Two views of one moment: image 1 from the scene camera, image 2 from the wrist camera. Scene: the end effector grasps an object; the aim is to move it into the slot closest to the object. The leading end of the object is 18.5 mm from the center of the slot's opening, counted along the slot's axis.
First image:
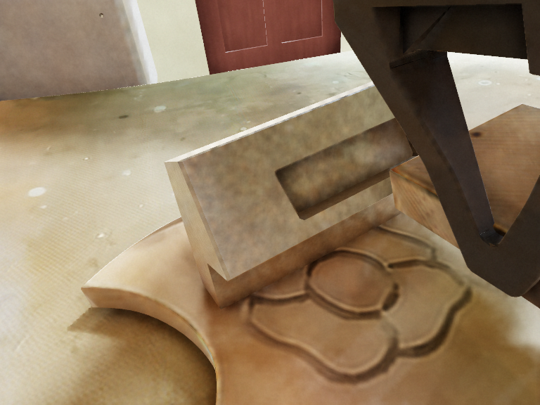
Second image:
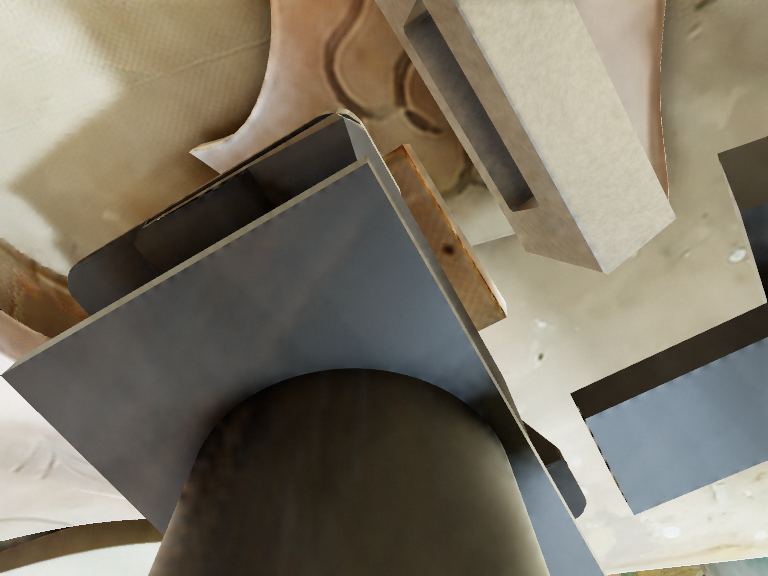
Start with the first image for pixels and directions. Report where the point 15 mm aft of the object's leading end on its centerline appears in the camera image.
(499, 171)

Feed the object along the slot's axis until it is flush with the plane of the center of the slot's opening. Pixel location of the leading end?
(419, 155)

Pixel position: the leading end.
(459, 154)

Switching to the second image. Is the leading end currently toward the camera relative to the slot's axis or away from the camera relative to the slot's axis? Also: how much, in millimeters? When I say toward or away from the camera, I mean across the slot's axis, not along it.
away, 15 mm

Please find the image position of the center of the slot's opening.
(471, 118)

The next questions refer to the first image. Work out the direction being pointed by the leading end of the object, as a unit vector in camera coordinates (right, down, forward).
[-0.49, -0.47, 0.74]

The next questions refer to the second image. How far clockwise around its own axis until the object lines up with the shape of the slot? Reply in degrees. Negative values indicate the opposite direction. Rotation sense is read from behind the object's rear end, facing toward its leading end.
1

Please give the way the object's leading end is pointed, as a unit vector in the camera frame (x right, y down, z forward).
[0.84, -0.46, -0.29]

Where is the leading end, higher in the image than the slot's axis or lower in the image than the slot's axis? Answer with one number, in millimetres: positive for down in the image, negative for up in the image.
25

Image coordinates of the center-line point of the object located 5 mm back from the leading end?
(446, 238)

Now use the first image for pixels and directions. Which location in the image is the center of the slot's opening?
(361, 162)

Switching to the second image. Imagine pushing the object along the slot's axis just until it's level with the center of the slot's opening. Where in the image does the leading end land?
(505, 195)

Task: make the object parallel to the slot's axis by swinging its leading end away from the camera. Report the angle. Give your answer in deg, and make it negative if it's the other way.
23

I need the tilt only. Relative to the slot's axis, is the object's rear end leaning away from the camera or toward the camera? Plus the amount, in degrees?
away, 23 degrees

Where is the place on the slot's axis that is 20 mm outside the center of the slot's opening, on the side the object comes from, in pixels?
(417, 159)

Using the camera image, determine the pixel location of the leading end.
(460, 231)

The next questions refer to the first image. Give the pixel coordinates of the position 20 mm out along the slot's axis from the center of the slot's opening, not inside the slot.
(400, 161)

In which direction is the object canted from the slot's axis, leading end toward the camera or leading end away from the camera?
toward
